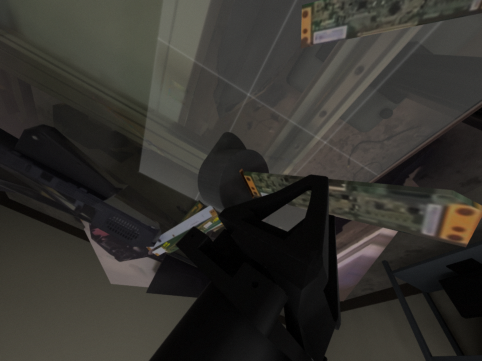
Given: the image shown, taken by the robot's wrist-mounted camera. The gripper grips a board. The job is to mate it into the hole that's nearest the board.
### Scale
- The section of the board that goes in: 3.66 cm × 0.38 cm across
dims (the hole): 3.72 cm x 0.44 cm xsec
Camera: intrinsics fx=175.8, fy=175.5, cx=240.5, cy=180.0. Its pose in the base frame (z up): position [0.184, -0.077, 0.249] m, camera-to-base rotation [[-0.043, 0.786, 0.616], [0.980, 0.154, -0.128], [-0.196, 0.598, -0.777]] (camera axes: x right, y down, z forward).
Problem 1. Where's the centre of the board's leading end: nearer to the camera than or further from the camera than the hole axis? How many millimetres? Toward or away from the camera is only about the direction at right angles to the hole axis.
1.9 mm further
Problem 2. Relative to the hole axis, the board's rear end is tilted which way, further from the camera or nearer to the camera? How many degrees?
2° further
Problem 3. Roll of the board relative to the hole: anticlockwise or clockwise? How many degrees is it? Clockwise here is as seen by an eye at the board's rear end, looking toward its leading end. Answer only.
1° anticlockwise
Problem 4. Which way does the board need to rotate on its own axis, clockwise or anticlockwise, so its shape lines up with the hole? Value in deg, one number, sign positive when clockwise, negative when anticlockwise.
1
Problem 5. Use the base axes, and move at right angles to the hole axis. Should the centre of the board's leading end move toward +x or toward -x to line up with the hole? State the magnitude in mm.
0.9 mm -x
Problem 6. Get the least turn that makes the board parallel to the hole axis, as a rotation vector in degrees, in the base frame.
[3, 1, 0]
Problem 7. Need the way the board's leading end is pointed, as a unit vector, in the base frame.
[0.38, -0.79, -0.48]
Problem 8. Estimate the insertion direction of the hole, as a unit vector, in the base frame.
[0.38, -0.76, -0.52]
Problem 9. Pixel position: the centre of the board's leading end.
[249, 184]
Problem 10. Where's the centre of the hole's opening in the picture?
[247, 184]
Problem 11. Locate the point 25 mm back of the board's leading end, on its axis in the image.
[267, 187]
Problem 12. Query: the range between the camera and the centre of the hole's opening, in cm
20.2 cm
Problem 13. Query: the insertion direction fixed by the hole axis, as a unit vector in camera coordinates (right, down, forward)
[-0.66, -0.13, 0.74]
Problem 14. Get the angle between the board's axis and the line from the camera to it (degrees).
48
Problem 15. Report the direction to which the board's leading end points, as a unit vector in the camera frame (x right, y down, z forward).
[-0.70, -0.11, 0.71]
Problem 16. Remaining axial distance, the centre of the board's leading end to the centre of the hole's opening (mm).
1.3 mm
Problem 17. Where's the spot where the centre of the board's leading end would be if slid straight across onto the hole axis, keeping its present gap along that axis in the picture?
[248, 184]
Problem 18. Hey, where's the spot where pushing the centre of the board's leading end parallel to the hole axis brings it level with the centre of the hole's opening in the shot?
[248, 184]
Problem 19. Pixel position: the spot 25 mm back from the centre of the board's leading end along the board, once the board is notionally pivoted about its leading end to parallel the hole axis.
[266, 188]
